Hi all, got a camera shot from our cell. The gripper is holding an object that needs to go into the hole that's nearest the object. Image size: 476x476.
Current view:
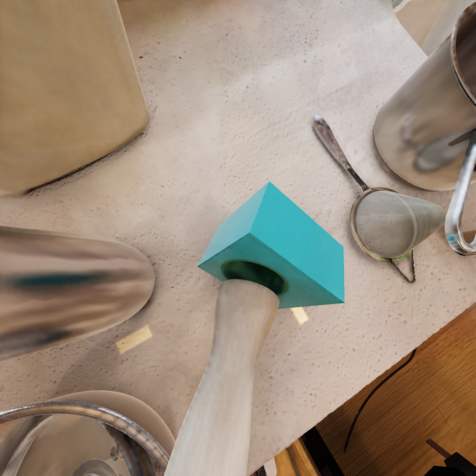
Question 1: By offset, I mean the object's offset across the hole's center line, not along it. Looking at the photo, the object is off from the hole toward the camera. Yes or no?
No
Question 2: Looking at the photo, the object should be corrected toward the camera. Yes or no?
Yes
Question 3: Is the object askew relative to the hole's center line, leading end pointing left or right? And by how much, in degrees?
3 deg left
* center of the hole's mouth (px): [253, 279]
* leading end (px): [249, 291]
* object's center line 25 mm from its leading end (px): [240, 326]
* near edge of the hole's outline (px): [257, 263]
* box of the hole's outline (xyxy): [223, 260, 285, 294]
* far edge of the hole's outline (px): [249, 290]
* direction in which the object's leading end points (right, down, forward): [0.27, -0.76, 0.59]
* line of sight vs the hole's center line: 65 deg
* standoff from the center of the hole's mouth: 6.9 mm
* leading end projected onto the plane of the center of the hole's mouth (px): [251, 283]
